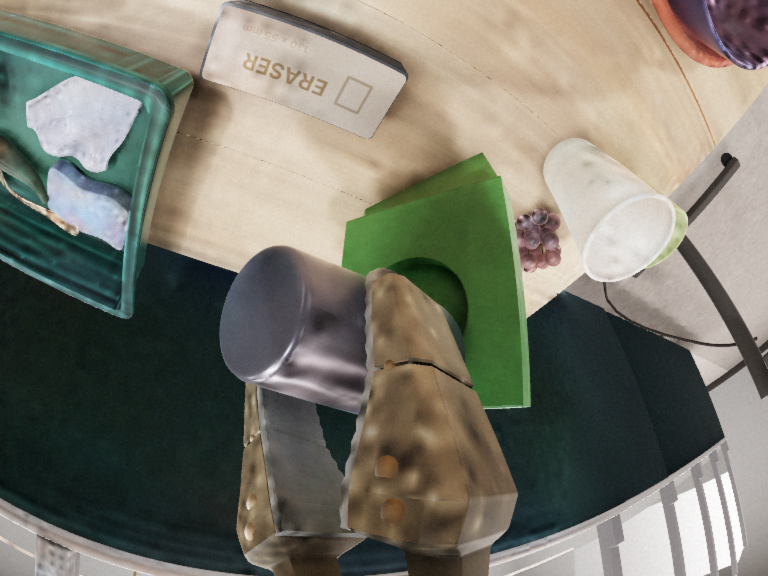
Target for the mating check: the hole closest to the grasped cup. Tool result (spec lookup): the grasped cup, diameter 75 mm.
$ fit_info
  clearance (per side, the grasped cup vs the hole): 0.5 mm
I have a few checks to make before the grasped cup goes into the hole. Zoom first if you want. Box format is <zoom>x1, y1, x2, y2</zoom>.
<zoom>200, 210, 520, 530</zoom>
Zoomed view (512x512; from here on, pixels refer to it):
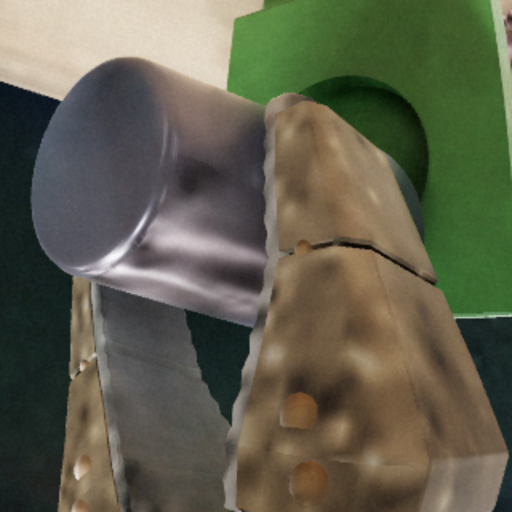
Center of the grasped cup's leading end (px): (325, 239)
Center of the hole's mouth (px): (330, 169)
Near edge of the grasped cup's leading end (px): (415, 281)
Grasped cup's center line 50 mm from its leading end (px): (238, 212)
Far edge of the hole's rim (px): (258, 141)
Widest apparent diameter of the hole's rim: 204 px
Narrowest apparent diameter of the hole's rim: 171 px
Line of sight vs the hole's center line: 33°
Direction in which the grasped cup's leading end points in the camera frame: [0.53, 0.32, 0.78]
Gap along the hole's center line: 0.6 mm
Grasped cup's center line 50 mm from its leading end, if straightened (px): (238, 211)
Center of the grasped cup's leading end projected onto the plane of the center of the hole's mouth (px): (325, 239)
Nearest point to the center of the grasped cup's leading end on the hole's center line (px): (330, 169)

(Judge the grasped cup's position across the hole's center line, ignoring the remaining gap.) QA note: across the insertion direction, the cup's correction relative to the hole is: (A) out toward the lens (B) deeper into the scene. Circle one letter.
B
